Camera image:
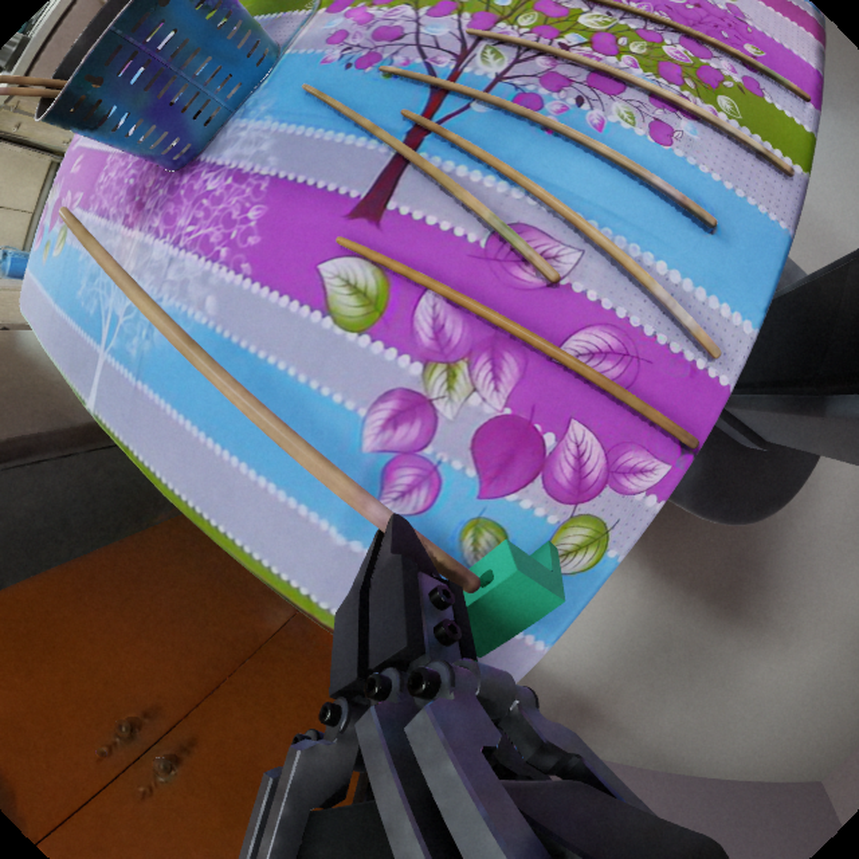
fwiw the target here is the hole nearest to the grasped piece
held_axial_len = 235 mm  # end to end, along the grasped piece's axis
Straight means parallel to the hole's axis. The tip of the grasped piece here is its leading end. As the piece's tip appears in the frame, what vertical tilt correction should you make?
Tip tilted up
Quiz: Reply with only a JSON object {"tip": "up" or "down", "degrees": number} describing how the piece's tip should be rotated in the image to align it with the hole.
{"tip": "up", "degrees": 4.1}
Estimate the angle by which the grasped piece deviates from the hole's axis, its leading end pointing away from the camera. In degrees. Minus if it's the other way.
-11.1
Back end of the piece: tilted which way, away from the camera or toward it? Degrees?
Away from the camera, 11.1°
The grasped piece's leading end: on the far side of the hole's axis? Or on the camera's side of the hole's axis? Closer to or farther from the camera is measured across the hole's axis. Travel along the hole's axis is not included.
camera's side
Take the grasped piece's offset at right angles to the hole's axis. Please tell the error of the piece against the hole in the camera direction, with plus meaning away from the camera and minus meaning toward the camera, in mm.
-19.0 mm
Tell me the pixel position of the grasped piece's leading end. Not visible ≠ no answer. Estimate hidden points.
(477, 587)
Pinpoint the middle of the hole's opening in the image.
(486, 578)
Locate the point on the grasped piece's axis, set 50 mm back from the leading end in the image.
(364, 502)
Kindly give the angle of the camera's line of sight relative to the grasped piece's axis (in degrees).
62.5°
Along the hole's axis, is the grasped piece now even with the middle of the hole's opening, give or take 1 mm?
no
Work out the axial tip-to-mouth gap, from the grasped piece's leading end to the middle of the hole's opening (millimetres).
16.5 mm
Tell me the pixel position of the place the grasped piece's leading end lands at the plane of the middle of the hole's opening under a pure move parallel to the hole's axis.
(506, 604)
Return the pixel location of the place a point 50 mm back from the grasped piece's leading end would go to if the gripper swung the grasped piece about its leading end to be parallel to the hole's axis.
(363, 516)
